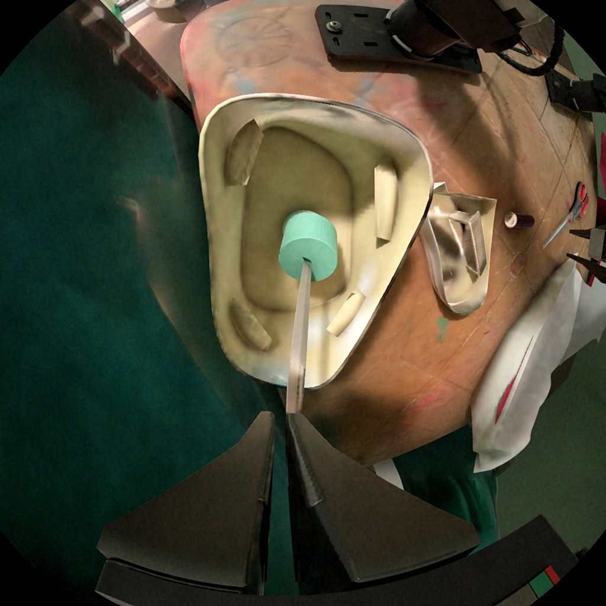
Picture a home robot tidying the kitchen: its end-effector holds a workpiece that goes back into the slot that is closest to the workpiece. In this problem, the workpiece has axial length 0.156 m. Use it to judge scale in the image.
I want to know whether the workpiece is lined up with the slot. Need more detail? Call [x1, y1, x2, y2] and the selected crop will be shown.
[270, 210, 370, 310]
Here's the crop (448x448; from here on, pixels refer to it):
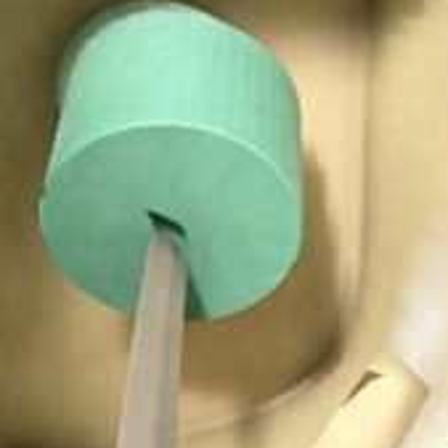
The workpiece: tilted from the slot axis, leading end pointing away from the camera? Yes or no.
Yes
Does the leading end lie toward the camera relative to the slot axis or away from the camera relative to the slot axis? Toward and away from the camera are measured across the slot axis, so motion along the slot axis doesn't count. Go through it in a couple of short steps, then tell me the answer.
Leading end at (169, 243), slot at (170, 230)
Gap along the axis ≈ 1.2 mm
Pushed straight in, it lands at (170, 238)
Its miss has a component of 8.1 px away from the camera
Scale that way ≈ 4.35 px/mm
Offset = 8.1 / 4.35 = 1.9 mm
Answer: Away
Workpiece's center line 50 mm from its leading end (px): (154, 424)
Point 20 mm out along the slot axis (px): (161, 312)
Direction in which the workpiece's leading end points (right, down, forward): [0.06, -0.62, 0.78]
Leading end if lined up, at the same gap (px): (170, 235)
